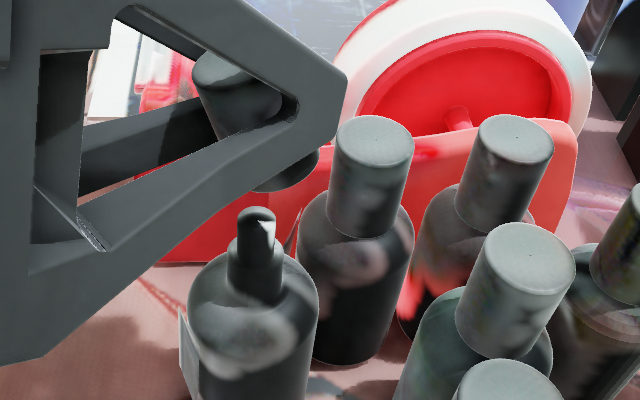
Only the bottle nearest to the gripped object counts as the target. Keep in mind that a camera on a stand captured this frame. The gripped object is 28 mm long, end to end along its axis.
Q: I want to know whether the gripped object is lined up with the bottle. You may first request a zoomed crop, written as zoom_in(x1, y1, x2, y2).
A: zoom_in(120, 30, 410, 320)
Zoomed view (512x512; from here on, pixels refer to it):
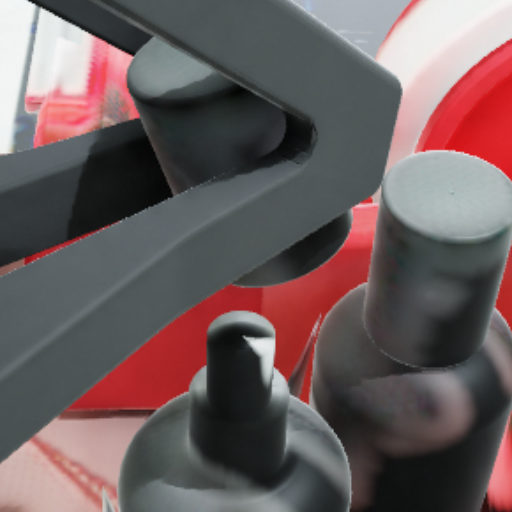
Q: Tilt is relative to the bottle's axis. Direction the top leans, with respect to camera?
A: Away from the camera.
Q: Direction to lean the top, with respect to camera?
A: Toward the camera.
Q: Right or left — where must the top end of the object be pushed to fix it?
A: It must be pushed to the right.
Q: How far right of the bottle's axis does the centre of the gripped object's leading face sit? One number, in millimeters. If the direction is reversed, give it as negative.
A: 4.1
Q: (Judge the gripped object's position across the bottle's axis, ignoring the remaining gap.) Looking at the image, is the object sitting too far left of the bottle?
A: No
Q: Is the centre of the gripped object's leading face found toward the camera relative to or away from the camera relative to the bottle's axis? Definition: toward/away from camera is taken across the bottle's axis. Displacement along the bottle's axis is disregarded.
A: Away
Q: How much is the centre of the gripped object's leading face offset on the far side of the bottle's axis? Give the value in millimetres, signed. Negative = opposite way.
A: 9.3
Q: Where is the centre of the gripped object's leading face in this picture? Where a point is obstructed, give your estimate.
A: (277, 235)
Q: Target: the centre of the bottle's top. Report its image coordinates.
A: (241, 335)
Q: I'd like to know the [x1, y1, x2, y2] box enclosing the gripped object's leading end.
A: [202, 186, 354, 290]
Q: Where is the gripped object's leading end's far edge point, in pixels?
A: (280, 188)
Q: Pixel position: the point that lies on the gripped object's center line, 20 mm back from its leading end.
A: (231, 109)
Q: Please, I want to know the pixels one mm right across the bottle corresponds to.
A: 7.7
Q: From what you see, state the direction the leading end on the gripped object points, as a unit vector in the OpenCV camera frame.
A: [0.23, 0.72, 0.65]
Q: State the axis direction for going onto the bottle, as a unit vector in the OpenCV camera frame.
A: [-0.09, 0.70, 0.71]
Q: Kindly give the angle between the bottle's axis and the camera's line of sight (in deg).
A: 43 degrees
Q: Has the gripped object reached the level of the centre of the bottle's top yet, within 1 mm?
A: No
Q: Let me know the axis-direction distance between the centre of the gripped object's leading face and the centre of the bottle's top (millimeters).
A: 9.6 mm
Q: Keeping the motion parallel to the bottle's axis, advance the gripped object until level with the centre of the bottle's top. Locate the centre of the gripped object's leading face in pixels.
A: (274, 287)
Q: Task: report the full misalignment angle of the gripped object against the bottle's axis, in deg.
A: 19 degrees
